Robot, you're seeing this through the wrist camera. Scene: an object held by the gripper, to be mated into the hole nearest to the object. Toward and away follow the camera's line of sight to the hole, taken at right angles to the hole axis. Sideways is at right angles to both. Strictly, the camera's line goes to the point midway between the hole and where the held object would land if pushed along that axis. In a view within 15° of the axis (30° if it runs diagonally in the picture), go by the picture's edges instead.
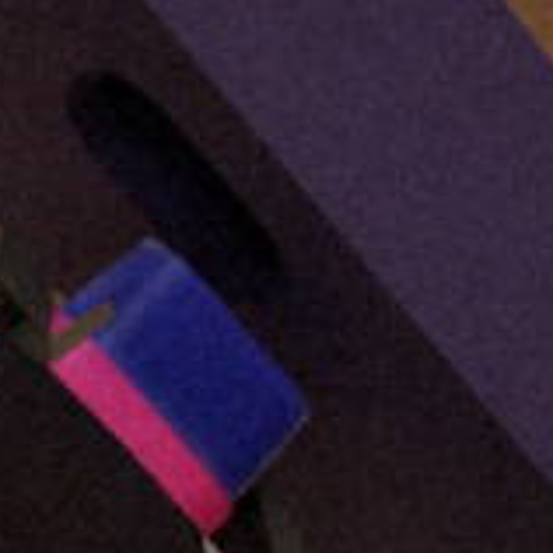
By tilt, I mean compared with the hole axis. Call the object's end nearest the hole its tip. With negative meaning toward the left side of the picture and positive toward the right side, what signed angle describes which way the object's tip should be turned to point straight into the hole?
-2°
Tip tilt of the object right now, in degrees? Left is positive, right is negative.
-2°
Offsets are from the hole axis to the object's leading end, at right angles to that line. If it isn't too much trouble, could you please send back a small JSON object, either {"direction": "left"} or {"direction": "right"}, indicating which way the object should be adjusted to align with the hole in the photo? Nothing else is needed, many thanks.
{"direction": "left"}
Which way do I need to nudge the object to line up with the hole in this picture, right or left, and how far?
Left, 12.8 mm
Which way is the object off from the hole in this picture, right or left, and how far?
Right, 12.8 mm
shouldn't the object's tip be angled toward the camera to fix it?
no
